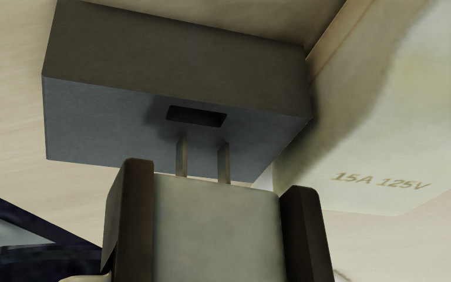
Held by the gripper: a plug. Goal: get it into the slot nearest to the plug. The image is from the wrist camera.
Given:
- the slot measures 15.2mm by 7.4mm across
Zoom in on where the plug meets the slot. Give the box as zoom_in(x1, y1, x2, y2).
zoom_in(80, 42, 320, 282)
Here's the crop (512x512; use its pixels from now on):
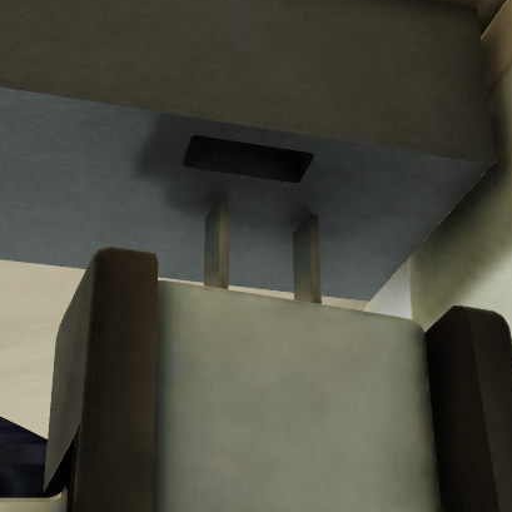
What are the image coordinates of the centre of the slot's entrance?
(247, 160)
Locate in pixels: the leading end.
(261, 215)
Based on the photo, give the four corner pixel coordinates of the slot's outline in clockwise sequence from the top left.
(192, 134), (316, 153), (298, 183), (180, 166)
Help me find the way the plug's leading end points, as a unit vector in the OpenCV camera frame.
[-0.03, -0.88, 0.48]
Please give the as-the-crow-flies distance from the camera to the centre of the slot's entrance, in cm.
12.1 cm
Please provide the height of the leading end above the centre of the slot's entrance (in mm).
1.0 mm
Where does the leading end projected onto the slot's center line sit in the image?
(247, 166)
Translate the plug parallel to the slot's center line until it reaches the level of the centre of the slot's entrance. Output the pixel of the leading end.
(261, 209)
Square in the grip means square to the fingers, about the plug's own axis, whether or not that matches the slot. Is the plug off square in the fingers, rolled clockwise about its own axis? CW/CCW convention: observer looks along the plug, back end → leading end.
yes
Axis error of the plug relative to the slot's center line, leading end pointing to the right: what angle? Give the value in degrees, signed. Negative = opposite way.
-1
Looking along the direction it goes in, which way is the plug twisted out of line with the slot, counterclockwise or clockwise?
It's twisted 8° clockwise out of line.
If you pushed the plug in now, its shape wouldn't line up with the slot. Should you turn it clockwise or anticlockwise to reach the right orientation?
Turn it anticlockwise.
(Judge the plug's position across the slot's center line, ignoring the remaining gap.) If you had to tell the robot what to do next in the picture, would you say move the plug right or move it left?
I'd say move it left.
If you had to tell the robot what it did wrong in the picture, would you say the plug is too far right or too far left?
I'd say it's too far right.
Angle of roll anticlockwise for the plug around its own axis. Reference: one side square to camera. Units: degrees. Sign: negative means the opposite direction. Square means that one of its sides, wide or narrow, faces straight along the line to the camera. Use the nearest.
-23
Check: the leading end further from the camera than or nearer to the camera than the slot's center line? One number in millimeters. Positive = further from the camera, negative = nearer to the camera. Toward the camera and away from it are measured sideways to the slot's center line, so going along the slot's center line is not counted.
12.3
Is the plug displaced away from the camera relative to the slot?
Yes
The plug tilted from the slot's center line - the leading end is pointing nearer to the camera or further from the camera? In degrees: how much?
0°
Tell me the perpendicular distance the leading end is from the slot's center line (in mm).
12.4 mm
